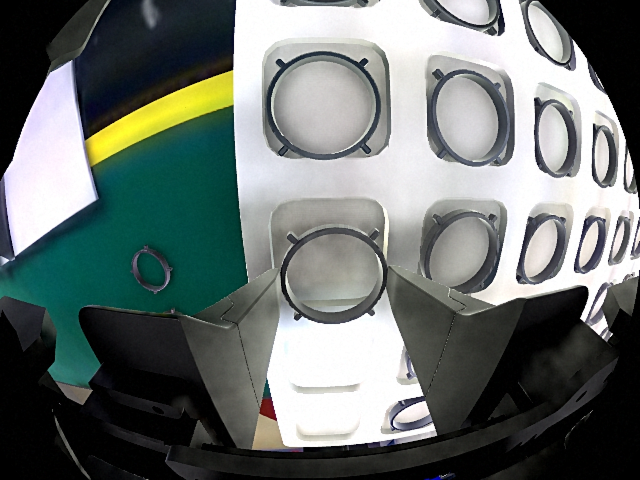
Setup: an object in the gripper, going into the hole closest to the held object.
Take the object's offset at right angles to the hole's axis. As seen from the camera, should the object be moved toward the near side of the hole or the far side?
near
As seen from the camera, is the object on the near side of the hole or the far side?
far
